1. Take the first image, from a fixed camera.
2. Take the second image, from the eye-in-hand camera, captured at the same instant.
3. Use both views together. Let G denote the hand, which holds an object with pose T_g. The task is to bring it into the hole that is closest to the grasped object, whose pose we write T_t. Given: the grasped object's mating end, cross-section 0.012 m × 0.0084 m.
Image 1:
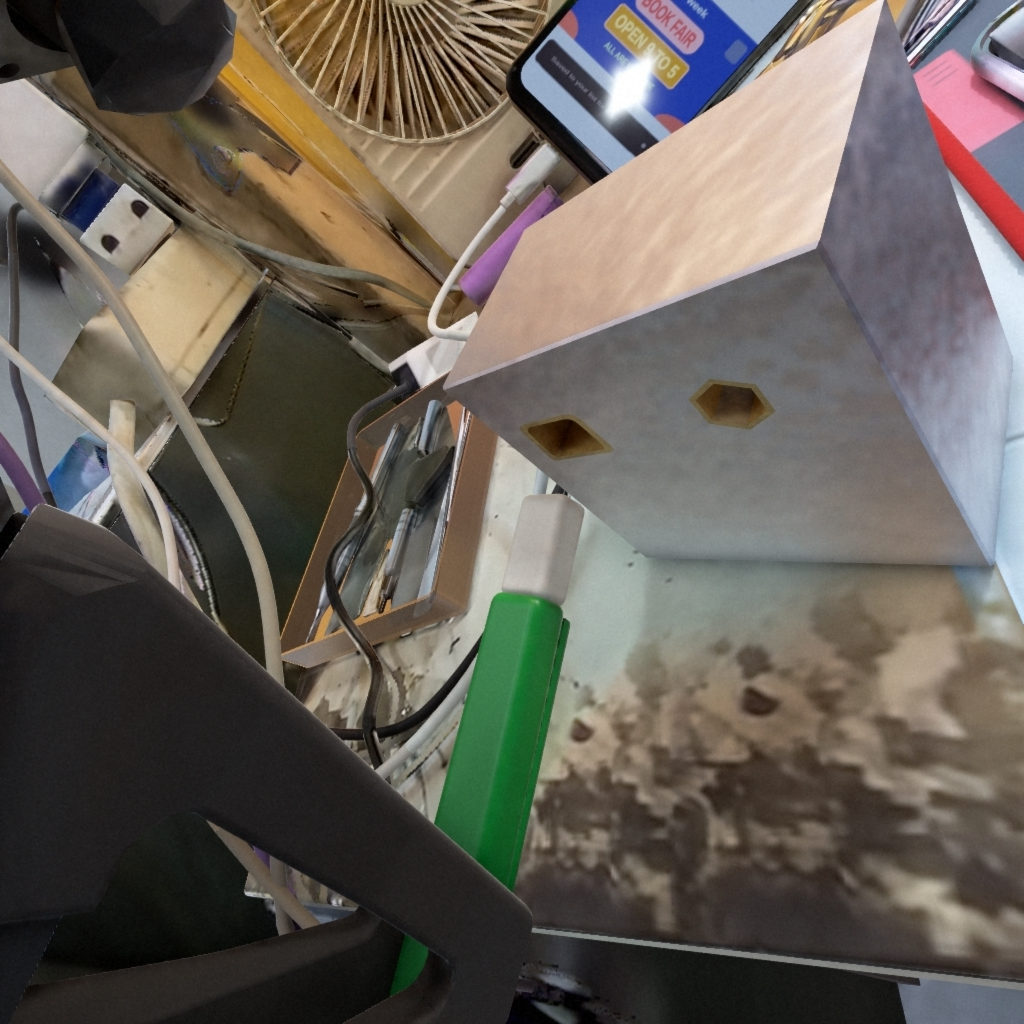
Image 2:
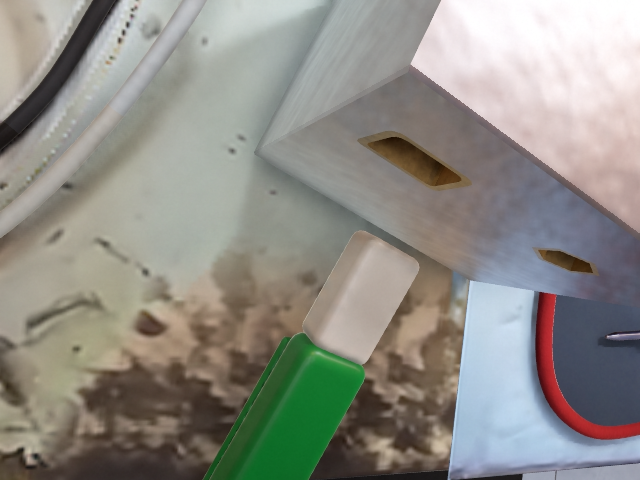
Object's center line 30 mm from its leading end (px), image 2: x=288, y=423
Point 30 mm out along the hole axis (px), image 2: x=324, y=355
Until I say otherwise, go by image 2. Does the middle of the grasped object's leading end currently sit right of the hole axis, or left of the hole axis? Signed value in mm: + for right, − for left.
1.7
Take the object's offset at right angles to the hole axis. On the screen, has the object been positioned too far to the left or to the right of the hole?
It has been positioned too far to the right.
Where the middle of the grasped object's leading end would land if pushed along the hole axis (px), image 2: x=423, y=172
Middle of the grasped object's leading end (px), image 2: x=390, y=244
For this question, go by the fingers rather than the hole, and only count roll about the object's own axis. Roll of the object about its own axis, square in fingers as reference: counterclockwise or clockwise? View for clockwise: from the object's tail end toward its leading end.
Clockwise
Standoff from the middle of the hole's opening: 12.0 mm
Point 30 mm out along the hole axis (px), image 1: x=499, y=592
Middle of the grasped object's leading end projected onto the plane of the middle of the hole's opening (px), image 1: x=578, y=440
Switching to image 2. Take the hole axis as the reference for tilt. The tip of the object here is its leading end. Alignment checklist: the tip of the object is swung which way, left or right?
right
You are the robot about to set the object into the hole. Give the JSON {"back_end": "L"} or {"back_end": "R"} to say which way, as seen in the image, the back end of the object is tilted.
{"back_end": "L"}
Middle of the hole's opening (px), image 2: x=415, y=162
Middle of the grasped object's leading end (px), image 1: x=554, y=499
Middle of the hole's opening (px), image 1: x=563, y=438
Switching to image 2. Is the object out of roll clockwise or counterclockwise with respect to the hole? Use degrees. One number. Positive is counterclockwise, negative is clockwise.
-6
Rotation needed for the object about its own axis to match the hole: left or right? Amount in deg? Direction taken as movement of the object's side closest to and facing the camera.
Left, 6°
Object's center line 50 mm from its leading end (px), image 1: x=480, y=817
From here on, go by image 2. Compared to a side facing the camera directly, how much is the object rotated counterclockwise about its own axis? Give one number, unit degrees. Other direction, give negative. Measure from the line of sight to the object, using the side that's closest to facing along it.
-32
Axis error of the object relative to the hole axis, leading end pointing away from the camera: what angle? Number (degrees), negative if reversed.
-10
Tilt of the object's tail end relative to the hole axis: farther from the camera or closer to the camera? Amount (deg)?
Farther, 10°
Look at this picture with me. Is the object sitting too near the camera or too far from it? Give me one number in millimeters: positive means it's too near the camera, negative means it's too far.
-2.3 mm
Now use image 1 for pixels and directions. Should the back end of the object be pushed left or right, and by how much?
Left, 9°
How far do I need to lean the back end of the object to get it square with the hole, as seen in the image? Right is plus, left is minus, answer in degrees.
-9°
